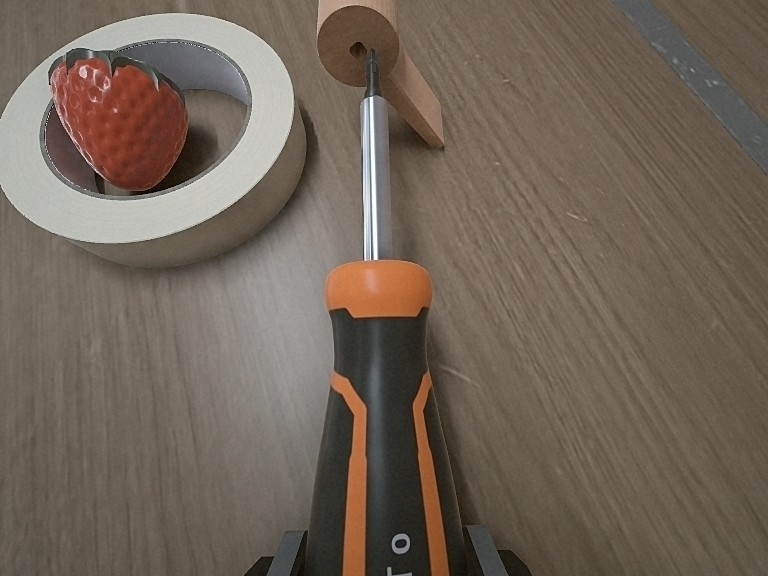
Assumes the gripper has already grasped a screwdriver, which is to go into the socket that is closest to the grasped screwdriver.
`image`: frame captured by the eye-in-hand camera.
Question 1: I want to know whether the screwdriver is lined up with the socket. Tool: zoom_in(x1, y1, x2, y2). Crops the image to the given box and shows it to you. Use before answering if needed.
zoom_in(300, 0, 470, 170)
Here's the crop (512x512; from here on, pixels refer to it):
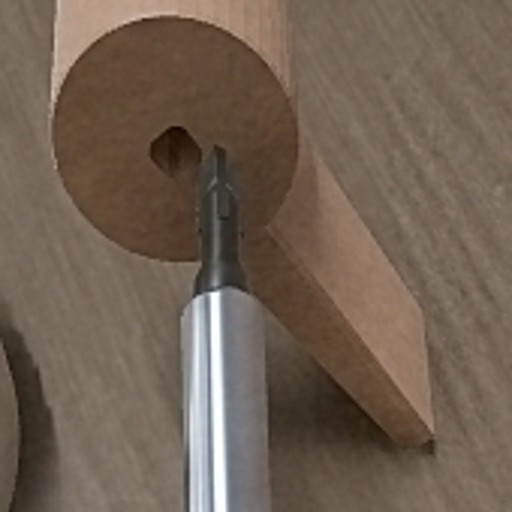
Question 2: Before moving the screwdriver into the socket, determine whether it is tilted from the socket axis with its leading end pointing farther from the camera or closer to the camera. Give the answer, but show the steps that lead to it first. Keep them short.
If it were straight, the screwdriver would be seen about 36° from end-on
It's seen about 45° from end-on
Its tail end leans 45 - 36 = 9° farther from the camera, so its leading end points closer to the camera
=> Closer
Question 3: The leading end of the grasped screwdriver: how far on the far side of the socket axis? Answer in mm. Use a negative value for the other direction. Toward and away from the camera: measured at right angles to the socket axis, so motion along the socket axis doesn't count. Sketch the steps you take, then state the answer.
Leading end at [218, 150], socket at [175, 153]
Gap along the axis ≈ 6.0 mm
Pushed straight in, it lands at [217, 109]
Its miss has a component of 45.0 px closer to the camera
Scale that way ≈ 9.35 px/mm
Offset = 45.0 / 9.35 = 4.8 mm
=> -4.8
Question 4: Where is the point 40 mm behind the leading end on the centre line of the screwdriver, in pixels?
[226, 504]
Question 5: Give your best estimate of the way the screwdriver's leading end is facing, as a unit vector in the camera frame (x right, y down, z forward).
[-0.03, -0.99, 0.15]
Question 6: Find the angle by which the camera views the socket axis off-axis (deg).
36°
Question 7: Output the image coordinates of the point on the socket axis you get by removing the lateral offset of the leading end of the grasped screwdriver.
[175, 192]
